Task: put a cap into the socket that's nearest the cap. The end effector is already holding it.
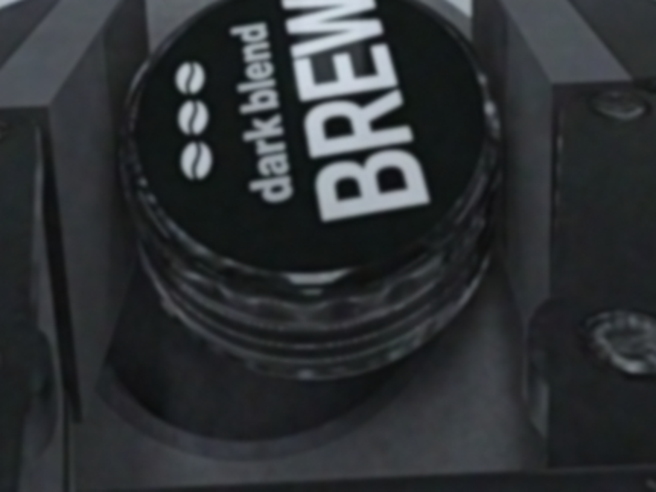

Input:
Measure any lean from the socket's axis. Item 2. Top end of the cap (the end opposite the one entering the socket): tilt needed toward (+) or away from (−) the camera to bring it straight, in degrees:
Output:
12°
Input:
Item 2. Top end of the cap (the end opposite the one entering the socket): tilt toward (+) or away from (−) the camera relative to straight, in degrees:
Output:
-12°
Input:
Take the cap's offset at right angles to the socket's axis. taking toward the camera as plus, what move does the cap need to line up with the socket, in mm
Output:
-2.3 mm
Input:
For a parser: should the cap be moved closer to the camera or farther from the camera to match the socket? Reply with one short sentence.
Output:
It should be moved farther from the camera.
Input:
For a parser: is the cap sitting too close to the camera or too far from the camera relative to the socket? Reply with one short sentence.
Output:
It is too close to the camera.
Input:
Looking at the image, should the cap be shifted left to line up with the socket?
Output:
Yes
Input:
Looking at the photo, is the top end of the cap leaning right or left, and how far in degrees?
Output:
Right, 4°
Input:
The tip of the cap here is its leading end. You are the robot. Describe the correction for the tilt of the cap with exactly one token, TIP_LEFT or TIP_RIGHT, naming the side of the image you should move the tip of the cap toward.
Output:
TIP_RIGHT
